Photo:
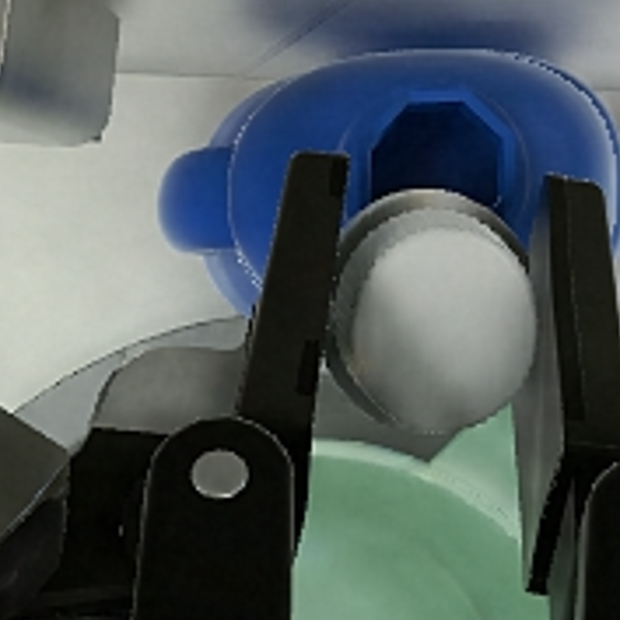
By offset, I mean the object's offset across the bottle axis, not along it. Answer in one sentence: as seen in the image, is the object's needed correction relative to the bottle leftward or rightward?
Its needed correction is rightward.
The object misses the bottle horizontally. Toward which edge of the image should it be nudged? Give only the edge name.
right
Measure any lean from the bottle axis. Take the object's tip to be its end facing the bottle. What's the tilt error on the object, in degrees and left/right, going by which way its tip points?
4° left
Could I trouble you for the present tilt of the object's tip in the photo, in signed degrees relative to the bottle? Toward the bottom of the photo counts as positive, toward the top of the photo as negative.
-3°
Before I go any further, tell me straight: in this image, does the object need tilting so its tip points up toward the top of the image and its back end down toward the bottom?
No
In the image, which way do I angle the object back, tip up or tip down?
Tip down
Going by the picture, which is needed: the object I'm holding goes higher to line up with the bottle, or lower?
higher
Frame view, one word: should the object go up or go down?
up
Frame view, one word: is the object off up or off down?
down
